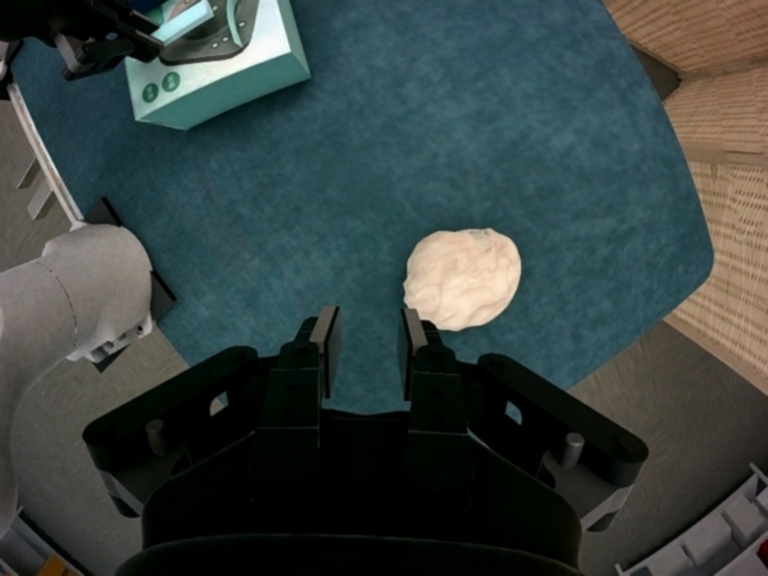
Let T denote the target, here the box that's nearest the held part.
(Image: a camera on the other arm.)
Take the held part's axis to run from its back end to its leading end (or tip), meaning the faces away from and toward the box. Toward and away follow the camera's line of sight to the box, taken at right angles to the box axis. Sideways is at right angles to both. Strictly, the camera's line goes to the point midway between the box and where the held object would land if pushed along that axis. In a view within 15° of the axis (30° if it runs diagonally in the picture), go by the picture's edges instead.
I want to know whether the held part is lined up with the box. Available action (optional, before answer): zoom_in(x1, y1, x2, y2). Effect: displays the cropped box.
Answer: zoom_in(0, 0, 380, 380)
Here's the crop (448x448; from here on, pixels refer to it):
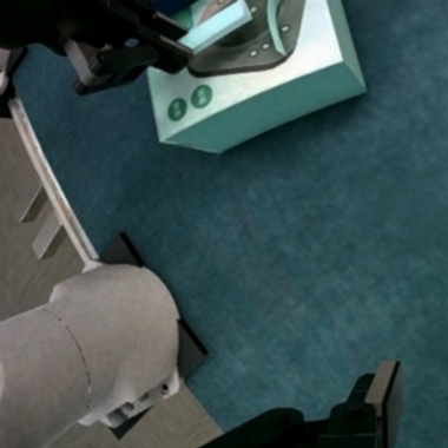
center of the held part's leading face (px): (202, 40)
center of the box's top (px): (229, 40)
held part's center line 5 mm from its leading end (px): (199, 37)
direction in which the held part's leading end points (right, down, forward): [0.06, -0.09, 0.99]
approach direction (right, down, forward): [-0.01, -0.30, 0.95]
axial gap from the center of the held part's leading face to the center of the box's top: 23.6 mm
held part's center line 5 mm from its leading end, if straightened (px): (199, 38)
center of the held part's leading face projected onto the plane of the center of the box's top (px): (217, 48)
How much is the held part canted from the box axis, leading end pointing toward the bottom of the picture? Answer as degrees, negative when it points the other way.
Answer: 7
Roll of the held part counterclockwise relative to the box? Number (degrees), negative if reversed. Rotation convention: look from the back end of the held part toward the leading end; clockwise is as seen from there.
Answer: 9
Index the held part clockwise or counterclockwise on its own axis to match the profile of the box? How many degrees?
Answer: clockwise, 9 deg
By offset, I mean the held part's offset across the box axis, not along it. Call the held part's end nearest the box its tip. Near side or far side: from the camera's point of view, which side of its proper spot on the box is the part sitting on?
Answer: Far side
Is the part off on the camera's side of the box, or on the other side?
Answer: the other side
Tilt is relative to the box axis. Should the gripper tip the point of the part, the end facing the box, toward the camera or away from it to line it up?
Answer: Away from it
